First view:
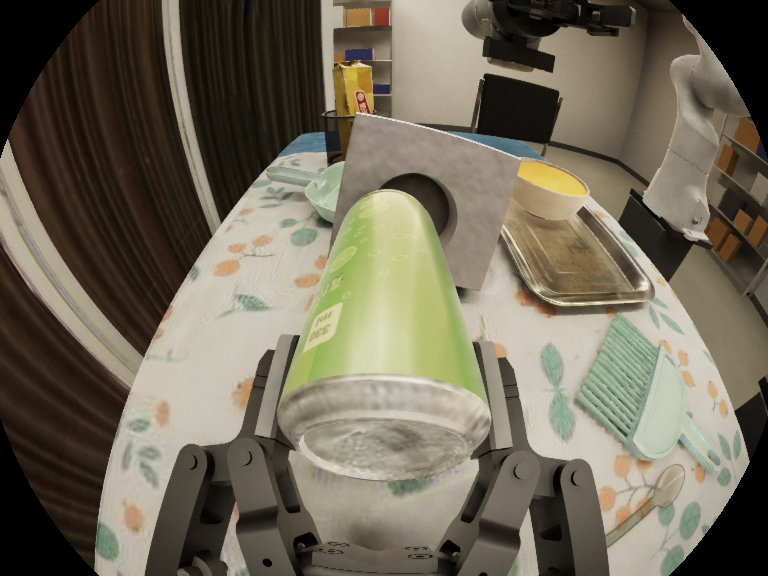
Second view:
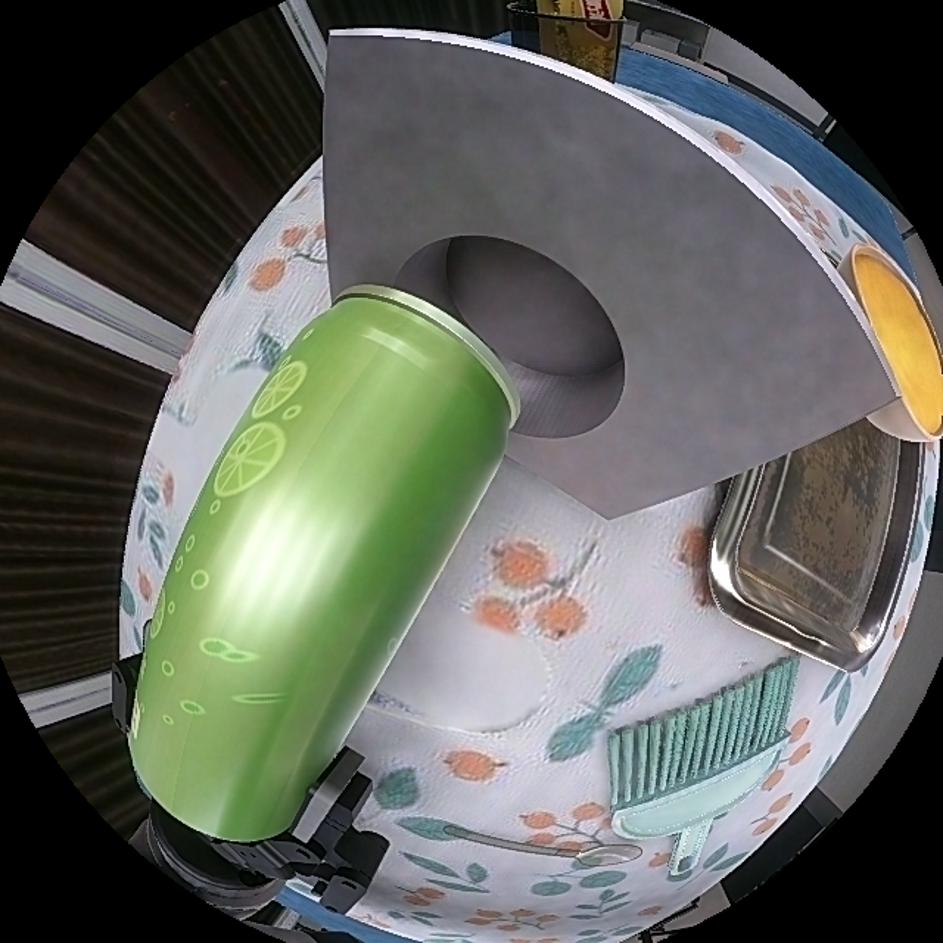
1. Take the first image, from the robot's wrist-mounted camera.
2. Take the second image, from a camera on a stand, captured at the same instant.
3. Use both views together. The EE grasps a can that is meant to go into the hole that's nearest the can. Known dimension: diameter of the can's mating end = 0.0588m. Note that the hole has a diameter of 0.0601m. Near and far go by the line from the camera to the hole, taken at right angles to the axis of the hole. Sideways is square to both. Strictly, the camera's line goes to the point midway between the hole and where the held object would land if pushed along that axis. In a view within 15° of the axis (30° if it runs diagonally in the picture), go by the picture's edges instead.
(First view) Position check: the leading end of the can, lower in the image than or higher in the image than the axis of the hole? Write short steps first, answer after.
Leading end at (388, 230), hole at (413, 217)
Gap along the axis ≈ 6.1 mm
Pushed straight in, it lands at (388, 228)
Its miss has a component of 10.9 px toward the bottom of the picture
Scale that way ≈ 1.45 px/mm
Offset = 10.9 / 1.45 = 7.5 mm
Final answer: lower
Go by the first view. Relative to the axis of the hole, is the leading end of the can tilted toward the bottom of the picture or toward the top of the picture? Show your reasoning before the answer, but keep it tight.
Leading end at (388, 230)
50 mm back along its center line: (386, 268)
If it were straight, that would be at (388, 251)
The difference has a component of 17.5 px toward the bottom of the picture
At about 1.93 px/mm, that's 17.5 / 1.93 = 9.1 mm
Its tail end leans asin(9.1 / 50) = 10° that way, so its leading end points toward the top of the picture
Final answer: up
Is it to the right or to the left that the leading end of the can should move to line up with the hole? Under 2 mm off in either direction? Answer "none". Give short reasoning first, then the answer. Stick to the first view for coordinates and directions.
Leading end at (388, 230), hole at (413, 217)
Gap along the axis ≈ 6.1 mm
Pushed straight in, it lands at (388, 228)
Its miss has a component of 25.7 px to the left
Scale that way ≈ 1.49 px/mm
Offset = 25.7 / 1.49 = 17.2 mm
Final answer: right
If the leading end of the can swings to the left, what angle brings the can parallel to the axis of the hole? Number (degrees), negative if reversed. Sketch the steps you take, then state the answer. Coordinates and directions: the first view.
Leading end at (388, 230)
50 mm back along its center line: (386, 268)
If it were straight, that would be at (388, 251)
The difference has a component of 2.0 px to the left
At about 2.04 px/mm, that's 2.0 / 2.04 = 1.0 mm
Its tail end leans asin(1.0 / 50) = 1° that way, so its leading end points to the right
Final answer: 1
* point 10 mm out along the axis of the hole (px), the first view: (415, 220)
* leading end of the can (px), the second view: (422, 364)
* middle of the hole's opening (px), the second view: (496, 354)
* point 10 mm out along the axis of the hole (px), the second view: (477, 382)
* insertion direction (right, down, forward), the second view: [0.47, -0.80, 0.38]
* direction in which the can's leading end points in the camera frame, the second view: [0.49, -0.85, 0.20]
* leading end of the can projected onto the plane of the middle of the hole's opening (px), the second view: (434, 349)
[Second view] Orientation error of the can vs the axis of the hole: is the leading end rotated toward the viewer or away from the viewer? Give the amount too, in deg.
toward, 10°
